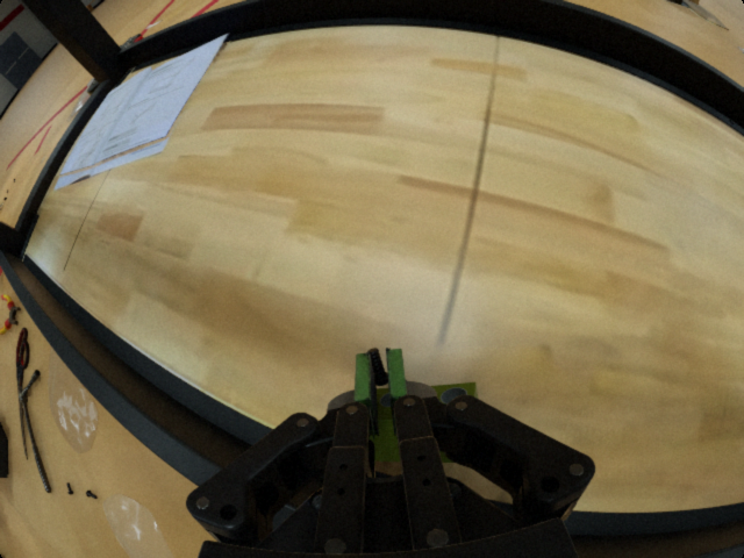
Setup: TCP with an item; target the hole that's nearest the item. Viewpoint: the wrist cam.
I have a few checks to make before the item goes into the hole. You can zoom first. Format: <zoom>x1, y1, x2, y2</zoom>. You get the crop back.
<zoom>330, 320, 450, 440</zoom>
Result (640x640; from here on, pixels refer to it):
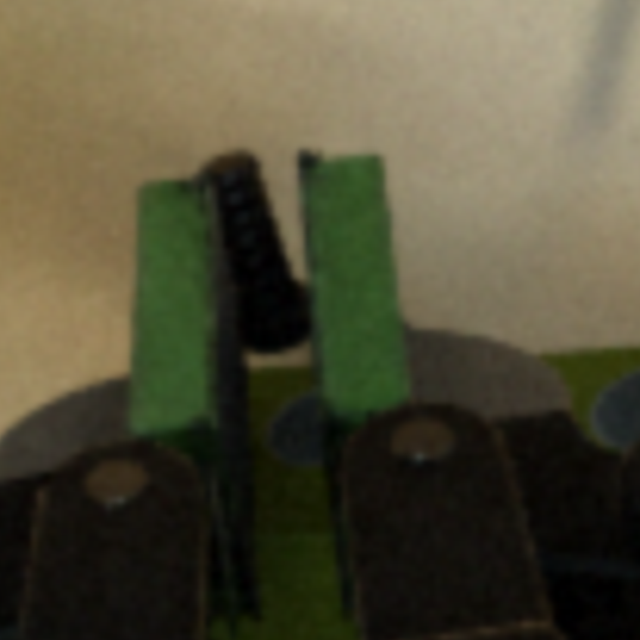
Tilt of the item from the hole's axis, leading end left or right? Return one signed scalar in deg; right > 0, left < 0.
0.0
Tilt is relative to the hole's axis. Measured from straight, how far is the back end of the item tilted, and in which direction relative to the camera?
5.1°, away from the camera
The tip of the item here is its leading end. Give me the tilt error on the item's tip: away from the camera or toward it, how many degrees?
Toward the camera, 5.1°
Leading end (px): (282, 340)
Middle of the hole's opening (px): (332, 423)
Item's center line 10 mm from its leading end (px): (254, 250)
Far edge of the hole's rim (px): (321, 389)
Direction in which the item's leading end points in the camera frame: [0.28, 0.95, 0.14]
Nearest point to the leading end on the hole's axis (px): (304, 336)
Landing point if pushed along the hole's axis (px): (310, 426)
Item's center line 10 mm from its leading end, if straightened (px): (255, 254)
